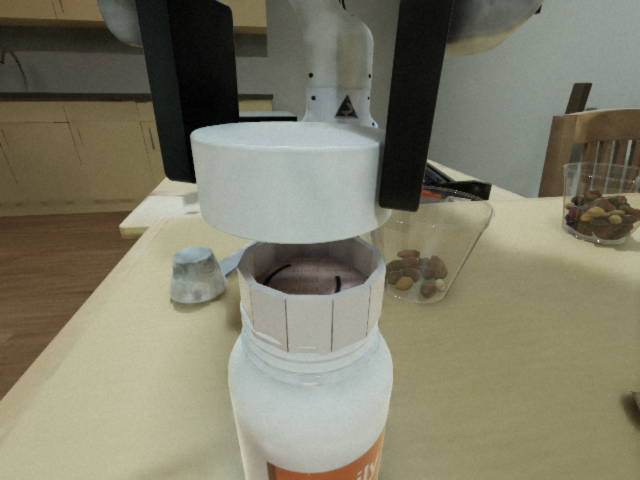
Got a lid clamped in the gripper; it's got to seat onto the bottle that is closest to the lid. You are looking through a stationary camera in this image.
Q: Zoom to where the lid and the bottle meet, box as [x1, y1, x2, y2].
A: [90, 30, 420, 360]
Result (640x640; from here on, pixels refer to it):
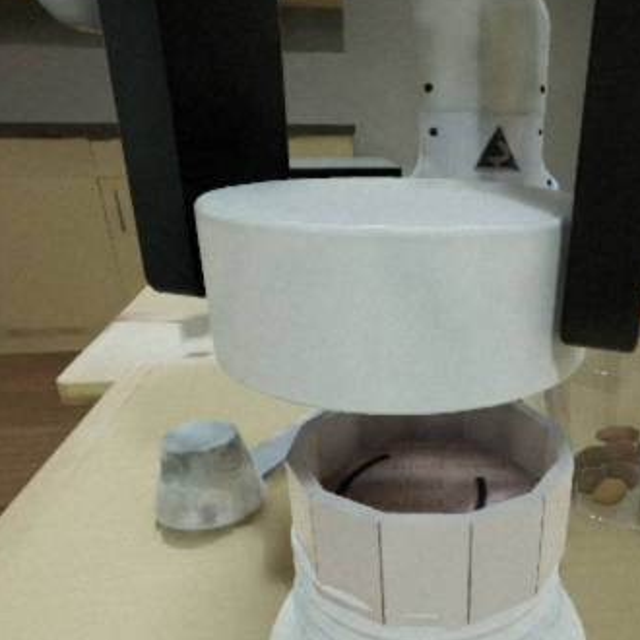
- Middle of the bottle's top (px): (431, 441)
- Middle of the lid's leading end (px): (403, 337)
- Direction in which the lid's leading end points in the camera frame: [-0.02, 0.90, 0.43]
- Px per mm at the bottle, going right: 7.4
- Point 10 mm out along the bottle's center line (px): (430, 372)

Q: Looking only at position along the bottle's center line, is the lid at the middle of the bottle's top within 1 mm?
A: No
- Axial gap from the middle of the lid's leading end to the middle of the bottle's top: 14.9 mm
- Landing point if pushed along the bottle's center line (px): (406, 442)

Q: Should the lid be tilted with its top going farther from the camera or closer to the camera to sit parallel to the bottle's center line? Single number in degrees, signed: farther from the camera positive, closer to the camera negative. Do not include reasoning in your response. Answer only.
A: 1

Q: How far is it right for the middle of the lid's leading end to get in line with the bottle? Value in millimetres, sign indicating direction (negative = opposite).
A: 3.4

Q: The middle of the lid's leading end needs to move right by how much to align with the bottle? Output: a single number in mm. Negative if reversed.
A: 3.4

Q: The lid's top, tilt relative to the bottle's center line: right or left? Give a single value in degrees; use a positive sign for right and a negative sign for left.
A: 1
